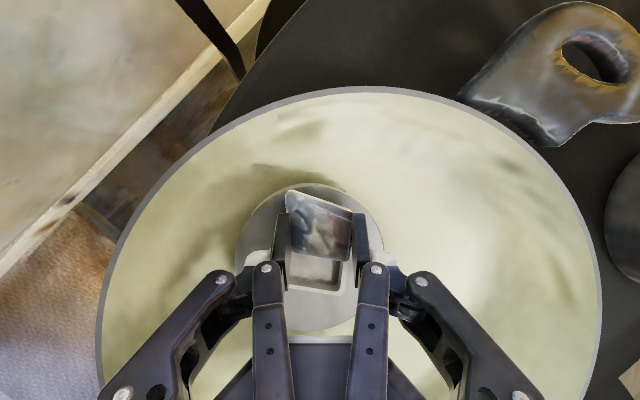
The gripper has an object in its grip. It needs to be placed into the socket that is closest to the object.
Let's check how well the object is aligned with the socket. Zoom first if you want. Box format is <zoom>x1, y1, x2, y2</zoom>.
<zoom>170, 70, 400, 300</zoom>
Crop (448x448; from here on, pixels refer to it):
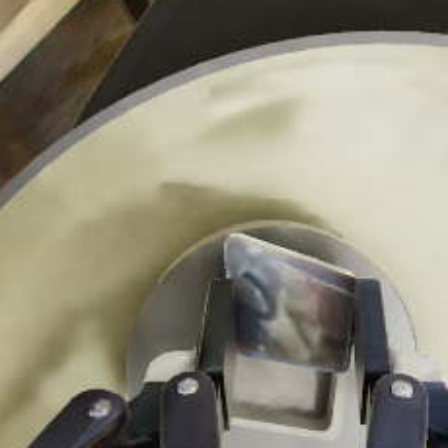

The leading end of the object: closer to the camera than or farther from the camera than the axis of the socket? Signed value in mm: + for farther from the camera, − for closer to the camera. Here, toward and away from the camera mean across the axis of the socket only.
-25

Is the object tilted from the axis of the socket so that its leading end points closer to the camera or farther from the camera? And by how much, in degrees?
1.3 deg farther

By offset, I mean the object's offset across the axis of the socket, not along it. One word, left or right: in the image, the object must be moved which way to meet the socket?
left

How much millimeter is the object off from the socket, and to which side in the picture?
10 mm to the right
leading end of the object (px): (287, 296)
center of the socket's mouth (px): (275, 372)
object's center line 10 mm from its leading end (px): (287, 303)
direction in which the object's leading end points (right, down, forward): [-0.03, -0.13, 0.99]
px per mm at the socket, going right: 3.0
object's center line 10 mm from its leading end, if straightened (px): (289, 304)
